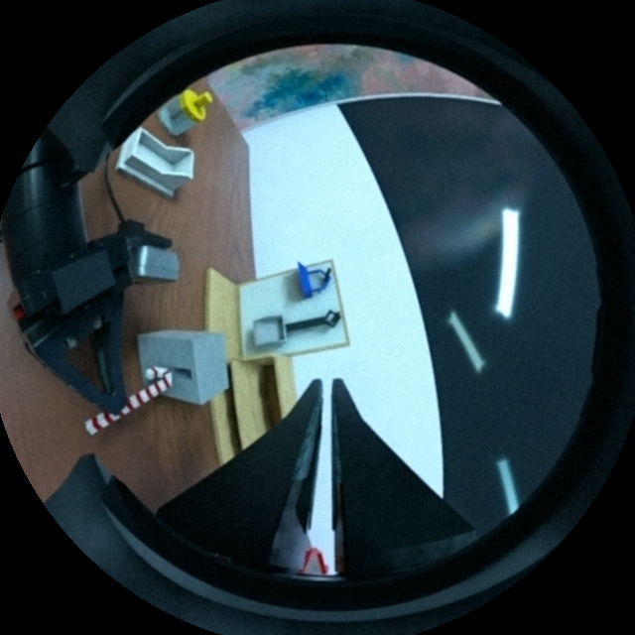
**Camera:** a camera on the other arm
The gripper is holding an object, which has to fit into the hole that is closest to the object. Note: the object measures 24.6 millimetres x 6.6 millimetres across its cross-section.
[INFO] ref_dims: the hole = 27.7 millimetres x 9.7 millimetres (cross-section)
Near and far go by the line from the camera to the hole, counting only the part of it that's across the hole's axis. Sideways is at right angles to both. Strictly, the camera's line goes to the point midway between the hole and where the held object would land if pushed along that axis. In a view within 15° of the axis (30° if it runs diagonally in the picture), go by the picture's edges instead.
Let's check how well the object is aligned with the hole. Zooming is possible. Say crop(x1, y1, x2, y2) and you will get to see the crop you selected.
crop(110, 320, 220, 430)
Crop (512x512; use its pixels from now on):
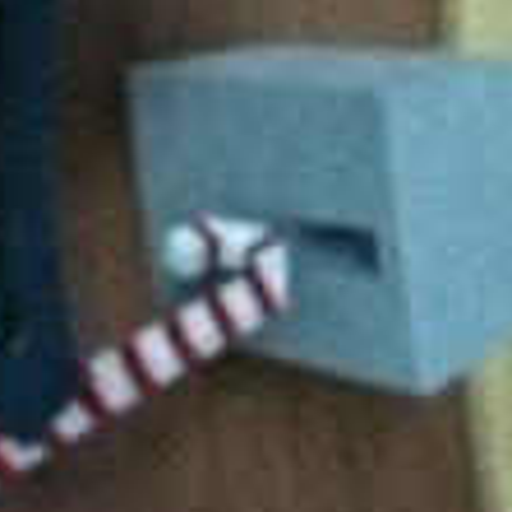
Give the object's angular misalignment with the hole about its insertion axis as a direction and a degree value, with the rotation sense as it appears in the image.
clockwise 25 deg
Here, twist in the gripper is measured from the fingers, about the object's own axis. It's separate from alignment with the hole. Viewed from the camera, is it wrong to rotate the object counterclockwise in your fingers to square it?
No
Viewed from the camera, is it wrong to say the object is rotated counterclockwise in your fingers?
Yes
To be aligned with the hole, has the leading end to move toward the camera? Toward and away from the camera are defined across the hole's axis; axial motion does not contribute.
yes
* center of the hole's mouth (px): (327, 247)
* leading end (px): (270, 248)
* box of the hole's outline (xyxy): [277, 214, 382, 281]
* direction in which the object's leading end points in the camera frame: [0.16, -0.16, 0.97]
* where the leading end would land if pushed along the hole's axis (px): (280, 244)
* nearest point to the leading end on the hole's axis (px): (317, 251)
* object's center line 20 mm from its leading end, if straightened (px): (199, 274)
